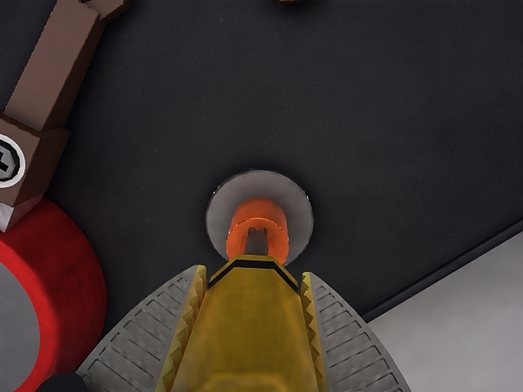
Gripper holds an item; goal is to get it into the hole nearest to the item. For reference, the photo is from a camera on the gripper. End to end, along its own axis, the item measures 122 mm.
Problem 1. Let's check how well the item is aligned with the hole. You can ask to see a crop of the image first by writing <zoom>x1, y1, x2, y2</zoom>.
<zoom>190, 160, 320, 290</zoom>
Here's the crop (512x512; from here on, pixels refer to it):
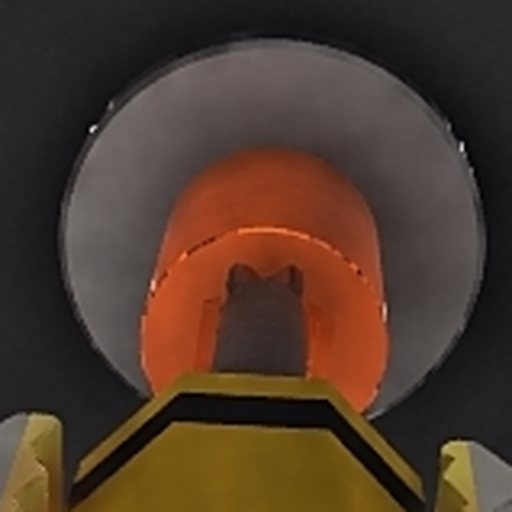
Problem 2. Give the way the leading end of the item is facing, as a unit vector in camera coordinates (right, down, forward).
[0.01, -0.17, 0.99]
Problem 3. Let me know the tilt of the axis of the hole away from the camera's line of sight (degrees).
23.4°
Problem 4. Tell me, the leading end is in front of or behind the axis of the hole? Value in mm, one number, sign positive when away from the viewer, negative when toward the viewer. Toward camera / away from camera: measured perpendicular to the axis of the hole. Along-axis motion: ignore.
-7.0
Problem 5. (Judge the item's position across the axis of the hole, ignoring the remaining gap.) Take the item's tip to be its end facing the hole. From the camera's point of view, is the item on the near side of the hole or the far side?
The near side.
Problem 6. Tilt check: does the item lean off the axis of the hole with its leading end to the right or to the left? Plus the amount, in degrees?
Left, 0.2°
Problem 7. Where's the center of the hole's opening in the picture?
(264, 346)
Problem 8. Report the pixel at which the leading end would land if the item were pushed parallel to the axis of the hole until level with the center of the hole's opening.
(265, 288)
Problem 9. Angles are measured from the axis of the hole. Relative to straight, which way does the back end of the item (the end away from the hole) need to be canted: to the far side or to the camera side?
Far side
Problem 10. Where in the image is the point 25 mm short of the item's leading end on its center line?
(259, 363)
